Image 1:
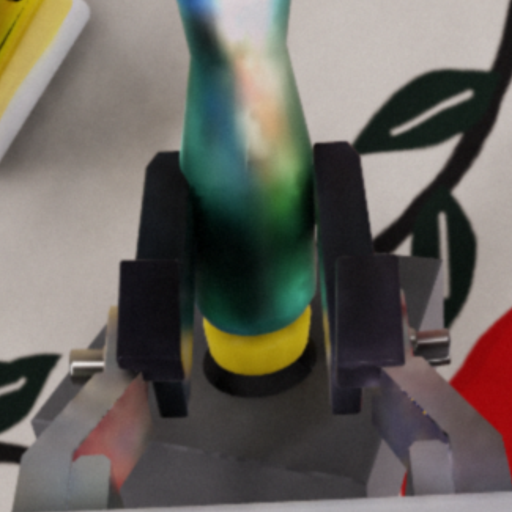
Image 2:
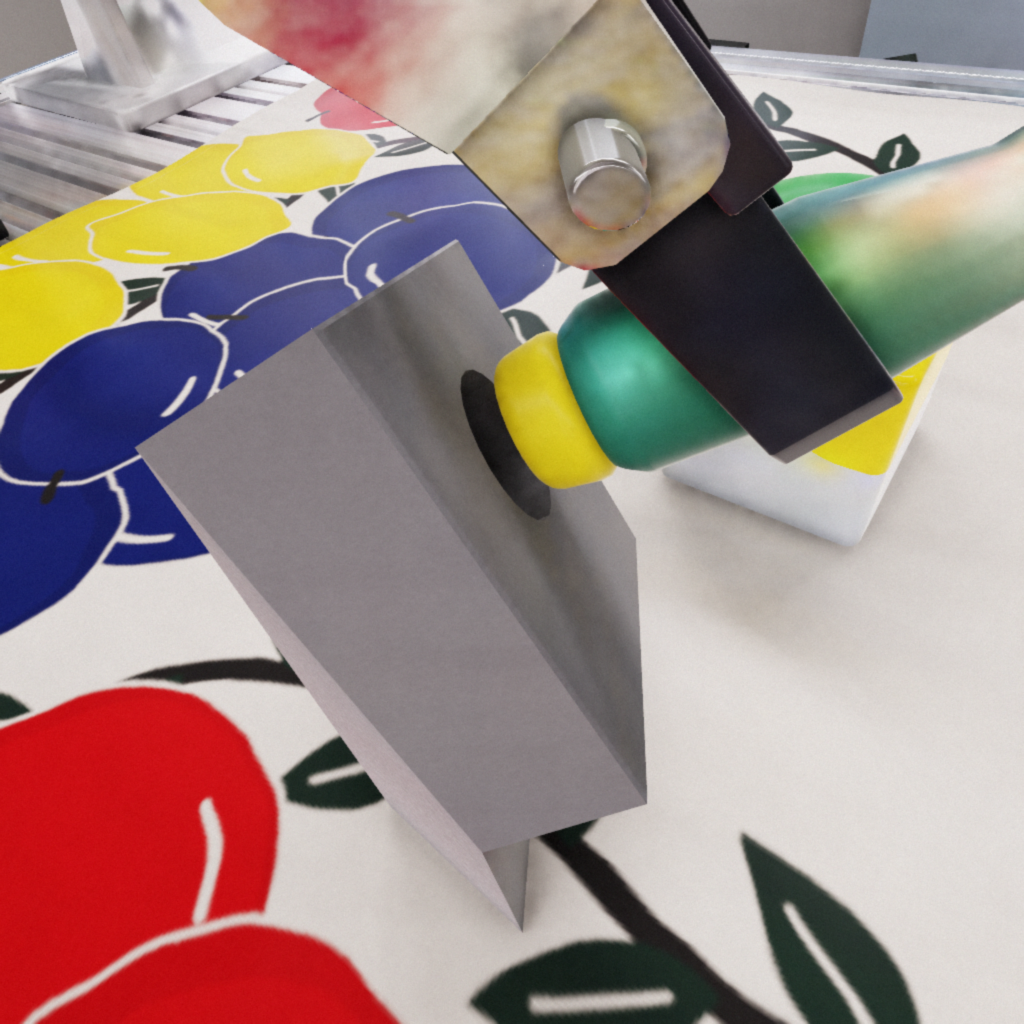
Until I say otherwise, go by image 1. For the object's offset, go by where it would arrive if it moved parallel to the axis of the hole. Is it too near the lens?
Yes
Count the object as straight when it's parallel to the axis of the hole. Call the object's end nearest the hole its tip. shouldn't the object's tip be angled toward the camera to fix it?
no
